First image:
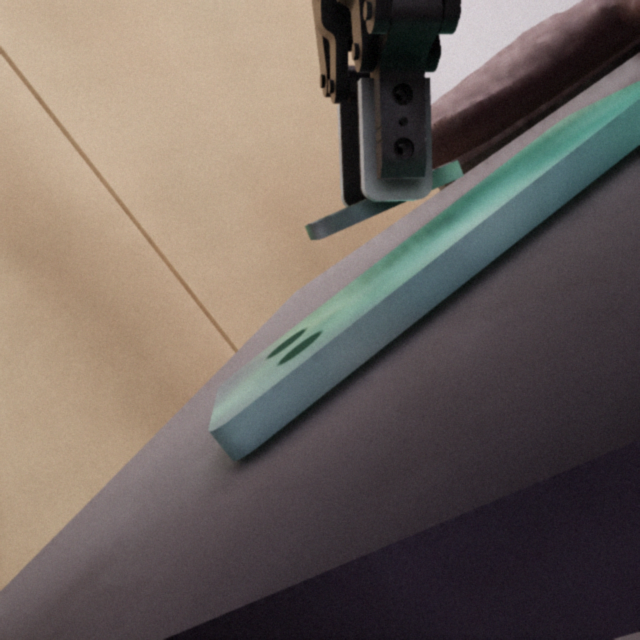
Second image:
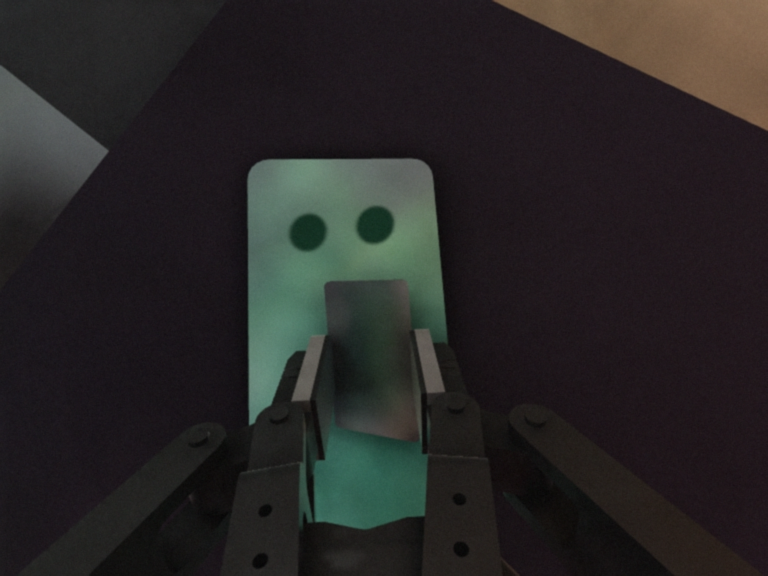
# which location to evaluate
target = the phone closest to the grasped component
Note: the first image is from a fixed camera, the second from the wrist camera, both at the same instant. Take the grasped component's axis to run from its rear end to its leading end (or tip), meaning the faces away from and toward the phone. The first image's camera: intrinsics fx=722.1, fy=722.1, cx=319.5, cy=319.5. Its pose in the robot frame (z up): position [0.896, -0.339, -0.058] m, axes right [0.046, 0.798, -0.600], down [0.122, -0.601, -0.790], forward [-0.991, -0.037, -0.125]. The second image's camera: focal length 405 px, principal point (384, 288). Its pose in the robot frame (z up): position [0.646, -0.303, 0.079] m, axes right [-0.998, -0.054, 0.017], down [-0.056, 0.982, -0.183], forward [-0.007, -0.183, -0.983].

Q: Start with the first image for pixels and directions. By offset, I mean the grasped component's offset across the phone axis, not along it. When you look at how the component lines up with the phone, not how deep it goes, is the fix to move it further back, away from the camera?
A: No
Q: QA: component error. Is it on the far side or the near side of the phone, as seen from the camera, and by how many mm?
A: Far side, 9.7 mm
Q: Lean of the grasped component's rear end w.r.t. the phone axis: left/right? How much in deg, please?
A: right, 14 degrees
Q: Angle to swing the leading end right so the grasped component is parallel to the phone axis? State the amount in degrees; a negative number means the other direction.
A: 14
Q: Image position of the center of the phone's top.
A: (421, 244)
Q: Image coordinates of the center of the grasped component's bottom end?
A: (391, 205)
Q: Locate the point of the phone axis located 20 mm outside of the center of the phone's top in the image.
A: (385, 195)
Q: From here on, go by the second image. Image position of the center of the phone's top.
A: (349, 356)
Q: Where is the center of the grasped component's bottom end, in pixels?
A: (372, 359)
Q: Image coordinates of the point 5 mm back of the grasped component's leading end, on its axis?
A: (372, 362)
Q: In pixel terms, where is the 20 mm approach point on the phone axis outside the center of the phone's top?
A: (345, 355)
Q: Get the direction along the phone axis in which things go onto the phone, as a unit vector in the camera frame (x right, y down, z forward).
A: [-0.02, 0.18, 0.98]
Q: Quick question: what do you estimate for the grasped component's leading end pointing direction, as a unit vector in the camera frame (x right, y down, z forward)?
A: [0.01, -0.05, 1.00]
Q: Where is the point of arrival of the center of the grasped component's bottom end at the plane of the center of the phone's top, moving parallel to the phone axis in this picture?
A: (373, 359)
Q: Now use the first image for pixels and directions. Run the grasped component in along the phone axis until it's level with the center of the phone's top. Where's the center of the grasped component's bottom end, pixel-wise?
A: (418, 242)
